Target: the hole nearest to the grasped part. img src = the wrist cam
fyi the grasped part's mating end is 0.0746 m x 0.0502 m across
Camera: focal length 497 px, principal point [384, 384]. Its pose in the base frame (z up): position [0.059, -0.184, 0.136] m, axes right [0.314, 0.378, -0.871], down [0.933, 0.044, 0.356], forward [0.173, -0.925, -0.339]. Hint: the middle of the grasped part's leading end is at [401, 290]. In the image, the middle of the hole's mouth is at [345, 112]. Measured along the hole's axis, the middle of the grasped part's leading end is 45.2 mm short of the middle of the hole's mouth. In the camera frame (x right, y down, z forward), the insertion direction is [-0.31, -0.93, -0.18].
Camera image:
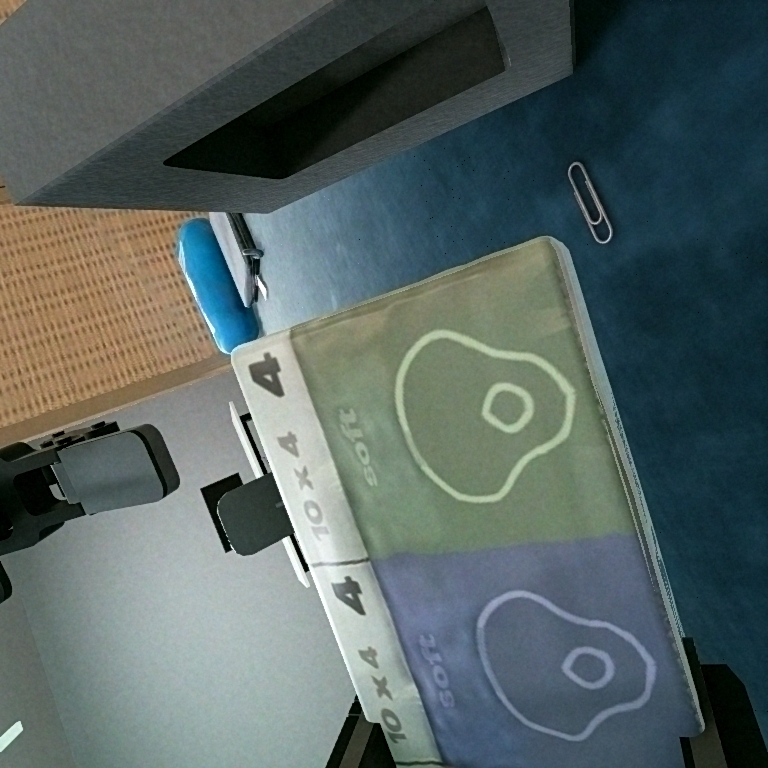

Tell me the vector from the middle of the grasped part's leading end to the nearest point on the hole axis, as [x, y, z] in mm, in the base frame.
[0.0, -10.9, -5.1]
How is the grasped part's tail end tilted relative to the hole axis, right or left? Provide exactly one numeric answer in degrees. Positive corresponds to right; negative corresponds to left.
+1
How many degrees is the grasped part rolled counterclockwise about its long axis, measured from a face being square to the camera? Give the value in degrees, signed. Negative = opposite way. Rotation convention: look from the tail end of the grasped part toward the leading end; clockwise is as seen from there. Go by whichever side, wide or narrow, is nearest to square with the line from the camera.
+20
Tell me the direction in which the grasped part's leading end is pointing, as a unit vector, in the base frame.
[-1.00, -0.06, -0.01]
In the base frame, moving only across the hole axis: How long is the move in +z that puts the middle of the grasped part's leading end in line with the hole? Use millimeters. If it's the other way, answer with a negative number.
-5.1
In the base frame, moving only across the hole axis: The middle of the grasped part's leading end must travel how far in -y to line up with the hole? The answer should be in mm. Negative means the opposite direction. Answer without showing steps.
+10.9
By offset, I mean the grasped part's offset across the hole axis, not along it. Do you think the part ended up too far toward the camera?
Yes
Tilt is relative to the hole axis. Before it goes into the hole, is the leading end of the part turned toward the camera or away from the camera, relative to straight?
away
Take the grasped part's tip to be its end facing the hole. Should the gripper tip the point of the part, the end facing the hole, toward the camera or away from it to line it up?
Toward the camera
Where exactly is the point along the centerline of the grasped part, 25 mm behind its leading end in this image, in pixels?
[434, 387]
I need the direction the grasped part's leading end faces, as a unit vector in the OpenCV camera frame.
[-0.32, -0.94, -0.12]
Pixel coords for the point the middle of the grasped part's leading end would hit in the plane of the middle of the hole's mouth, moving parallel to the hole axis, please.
[339, 94]
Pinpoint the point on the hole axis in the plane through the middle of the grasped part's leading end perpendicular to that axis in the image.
[401, 289]
